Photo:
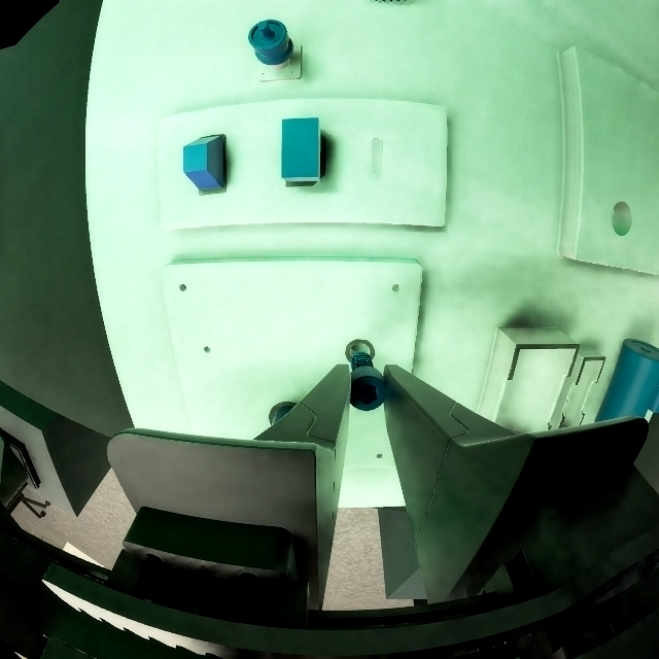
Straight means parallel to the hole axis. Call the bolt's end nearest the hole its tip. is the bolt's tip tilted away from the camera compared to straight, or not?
yes
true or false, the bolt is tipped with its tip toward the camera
false
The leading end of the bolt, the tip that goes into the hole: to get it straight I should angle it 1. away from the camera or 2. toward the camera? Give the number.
2
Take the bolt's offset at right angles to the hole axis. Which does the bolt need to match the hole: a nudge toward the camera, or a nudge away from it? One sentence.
It needs a nudge away from the camera.
